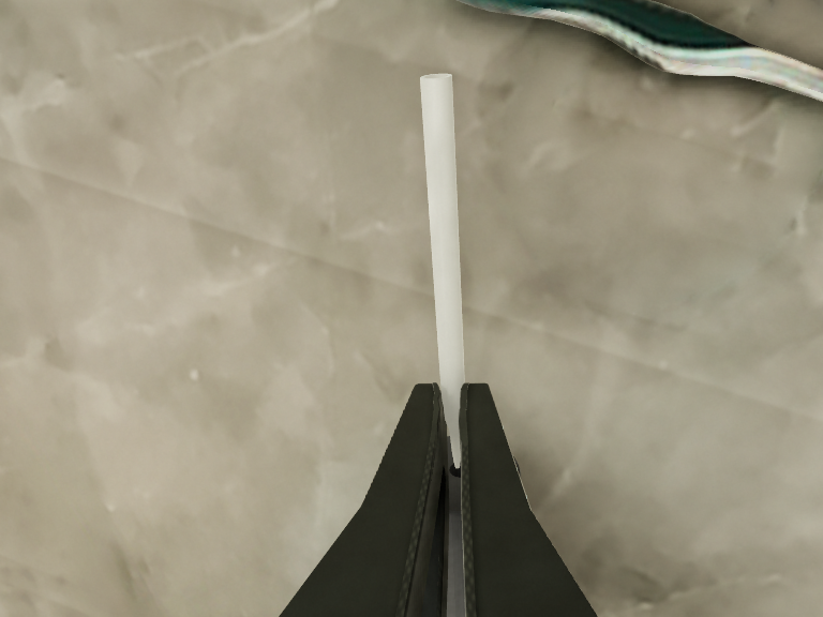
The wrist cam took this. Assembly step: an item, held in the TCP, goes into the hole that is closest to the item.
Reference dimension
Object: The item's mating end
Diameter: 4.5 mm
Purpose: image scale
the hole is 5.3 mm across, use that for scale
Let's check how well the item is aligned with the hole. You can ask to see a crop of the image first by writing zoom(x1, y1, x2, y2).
zoom(350, 360, 580, 590)
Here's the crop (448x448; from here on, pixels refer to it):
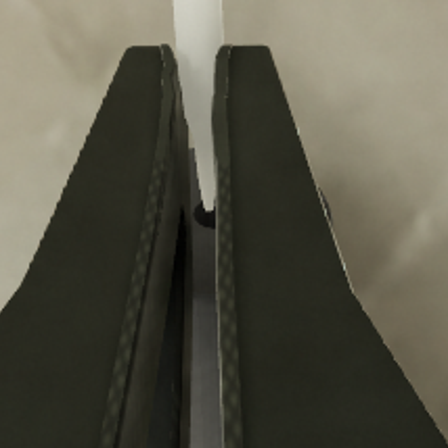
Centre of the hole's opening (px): [216, 213]
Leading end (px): [209, 209]
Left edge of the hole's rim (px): [192, 213]
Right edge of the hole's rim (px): [239, 213]
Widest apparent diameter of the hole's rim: 45 px
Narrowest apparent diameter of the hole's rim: 29 px
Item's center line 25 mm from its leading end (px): [198, 20]
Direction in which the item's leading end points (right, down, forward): [0.08, 0.87, 0.50]
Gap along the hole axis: 8.2 mm
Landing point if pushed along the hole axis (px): [211, 269]
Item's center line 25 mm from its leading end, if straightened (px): [201, 4]

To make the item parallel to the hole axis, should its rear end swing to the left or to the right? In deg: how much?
Right, 0.8 degrees

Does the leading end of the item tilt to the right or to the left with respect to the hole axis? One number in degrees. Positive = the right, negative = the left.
0.8

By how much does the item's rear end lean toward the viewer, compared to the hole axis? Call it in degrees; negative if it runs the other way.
6.6

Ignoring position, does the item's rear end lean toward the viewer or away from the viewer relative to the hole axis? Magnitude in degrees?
Toward, 6.6 degrees

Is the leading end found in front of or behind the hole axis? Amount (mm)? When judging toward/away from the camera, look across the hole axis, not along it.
In front, 9.5 mm

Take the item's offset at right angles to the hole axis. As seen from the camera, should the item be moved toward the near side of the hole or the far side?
far
